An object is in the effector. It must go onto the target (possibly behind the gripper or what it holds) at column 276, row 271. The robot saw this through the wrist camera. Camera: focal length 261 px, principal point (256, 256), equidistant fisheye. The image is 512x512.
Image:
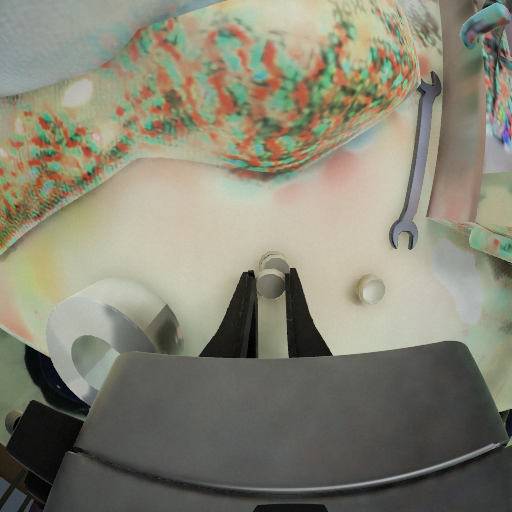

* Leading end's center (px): (271, 282)
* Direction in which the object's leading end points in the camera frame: [0.09, -0.40, 0.91]
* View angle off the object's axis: 29°

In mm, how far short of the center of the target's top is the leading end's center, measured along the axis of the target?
Hard to tell when looking along the axis: about 0 to 7 mm. A side view would settle it.
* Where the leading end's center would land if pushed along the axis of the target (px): (270, 279)
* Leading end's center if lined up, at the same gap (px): (276, 273)

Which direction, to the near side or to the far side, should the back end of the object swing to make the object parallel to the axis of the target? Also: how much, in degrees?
Hard to tell from this view: somewhere between 35° to the near side and 7° to the near side. I'd look again from closer, or from another side.

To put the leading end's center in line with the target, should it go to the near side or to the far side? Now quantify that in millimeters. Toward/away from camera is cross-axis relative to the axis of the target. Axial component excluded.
Near side, 3.6 mm

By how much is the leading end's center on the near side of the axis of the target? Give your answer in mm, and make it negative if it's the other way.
-3.6

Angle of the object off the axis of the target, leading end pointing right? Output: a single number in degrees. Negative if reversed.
+9

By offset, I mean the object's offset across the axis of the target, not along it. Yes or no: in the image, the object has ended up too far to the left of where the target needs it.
Yes

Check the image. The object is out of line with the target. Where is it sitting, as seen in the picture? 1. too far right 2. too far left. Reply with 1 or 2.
2
